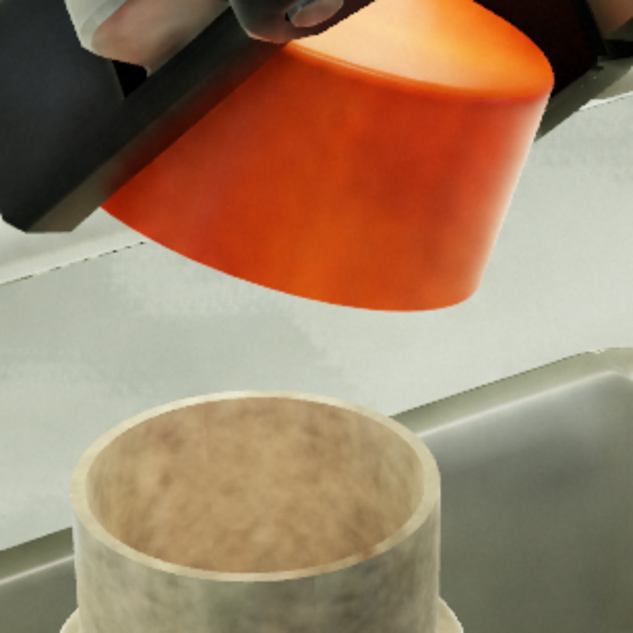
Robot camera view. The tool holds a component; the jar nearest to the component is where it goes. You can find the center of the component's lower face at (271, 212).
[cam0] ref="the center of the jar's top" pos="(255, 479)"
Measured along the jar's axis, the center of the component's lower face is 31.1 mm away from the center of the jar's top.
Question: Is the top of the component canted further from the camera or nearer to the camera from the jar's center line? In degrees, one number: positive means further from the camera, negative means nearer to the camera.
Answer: 7
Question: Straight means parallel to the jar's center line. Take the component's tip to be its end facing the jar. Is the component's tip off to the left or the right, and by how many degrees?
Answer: The left, 19°
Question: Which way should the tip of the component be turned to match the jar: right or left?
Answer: Right
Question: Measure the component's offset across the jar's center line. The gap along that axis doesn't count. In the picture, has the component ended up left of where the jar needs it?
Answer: No
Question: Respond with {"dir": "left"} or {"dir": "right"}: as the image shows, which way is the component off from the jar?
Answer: {"dir": "right"}
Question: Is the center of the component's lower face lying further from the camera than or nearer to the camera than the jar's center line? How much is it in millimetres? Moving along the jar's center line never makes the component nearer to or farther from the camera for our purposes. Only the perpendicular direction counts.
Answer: 1 mm nearer
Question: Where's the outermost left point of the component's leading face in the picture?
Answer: (57, 148)
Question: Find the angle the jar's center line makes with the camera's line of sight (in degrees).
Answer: 58
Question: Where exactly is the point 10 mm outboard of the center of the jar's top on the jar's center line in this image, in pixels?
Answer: (252, 396)
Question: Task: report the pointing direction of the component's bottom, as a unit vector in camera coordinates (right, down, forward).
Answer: [-0.31, 0.85, 0.42]
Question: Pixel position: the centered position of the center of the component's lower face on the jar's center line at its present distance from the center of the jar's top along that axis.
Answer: (247, 210)
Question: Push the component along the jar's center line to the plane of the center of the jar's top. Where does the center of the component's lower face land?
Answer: (277, 481)
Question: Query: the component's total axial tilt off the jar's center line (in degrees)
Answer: 20
